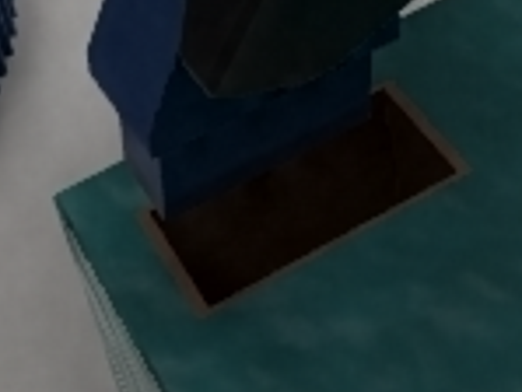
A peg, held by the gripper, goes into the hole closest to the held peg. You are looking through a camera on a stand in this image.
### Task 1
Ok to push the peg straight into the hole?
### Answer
Not yet. Swing the peg's rear end 7 degrees left, pivoting on its lower end. Turn it 3 degrees clockwise, as seen from its rear end. Shift the peg 3.2 mm right and 1.3 mm closer to the camera. Then push it straight in.
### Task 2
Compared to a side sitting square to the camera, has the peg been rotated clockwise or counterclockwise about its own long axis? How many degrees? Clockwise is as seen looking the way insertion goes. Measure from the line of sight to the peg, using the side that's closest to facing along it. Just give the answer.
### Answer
counterclockwise, 31 degrees
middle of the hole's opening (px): [301, 191]
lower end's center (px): [247, 140]
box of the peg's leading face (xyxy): [123, 64, 370, 223]
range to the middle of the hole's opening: 12.9 cm
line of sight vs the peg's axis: 39 degrees
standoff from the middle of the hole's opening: 5.5 mm
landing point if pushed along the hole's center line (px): [258, 185]
